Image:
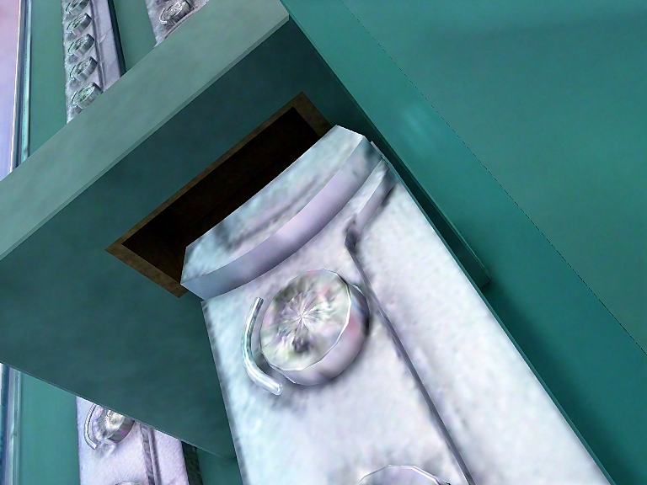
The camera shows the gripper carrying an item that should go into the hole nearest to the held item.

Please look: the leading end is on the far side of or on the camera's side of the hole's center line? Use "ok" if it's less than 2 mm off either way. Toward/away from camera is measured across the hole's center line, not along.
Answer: Camera's side
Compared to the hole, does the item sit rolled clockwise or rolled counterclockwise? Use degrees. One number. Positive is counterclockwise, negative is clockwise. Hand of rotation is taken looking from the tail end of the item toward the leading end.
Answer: +1.3
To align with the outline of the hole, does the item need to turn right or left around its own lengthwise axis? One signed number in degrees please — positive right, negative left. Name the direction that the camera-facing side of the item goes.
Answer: +1.3
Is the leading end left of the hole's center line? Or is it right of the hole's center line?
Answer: Right
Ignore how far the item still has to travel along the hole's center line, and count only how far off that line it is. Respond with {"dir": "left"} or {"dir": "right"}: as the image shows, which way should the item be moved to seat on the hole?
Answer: {"dir": "left"}
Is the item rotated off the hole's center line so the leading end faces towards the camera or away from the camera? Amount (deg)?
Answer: Away, 1.9 degrees
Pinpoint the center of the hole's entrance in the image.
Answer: [235, 203]
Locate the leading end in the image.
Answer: [283, 209]
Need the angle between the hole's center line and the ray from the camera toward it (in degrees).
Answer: 39.1 degrees
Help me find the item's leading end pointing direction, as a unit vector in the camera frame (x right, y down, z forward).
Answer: [-0.30, -0.62, 0.73]
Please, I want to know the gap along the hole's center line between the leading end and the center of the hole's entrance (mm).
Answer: 17.3 mm
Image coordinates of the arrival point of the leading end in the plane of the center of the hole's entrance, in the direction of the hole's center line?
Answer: [259, 155]
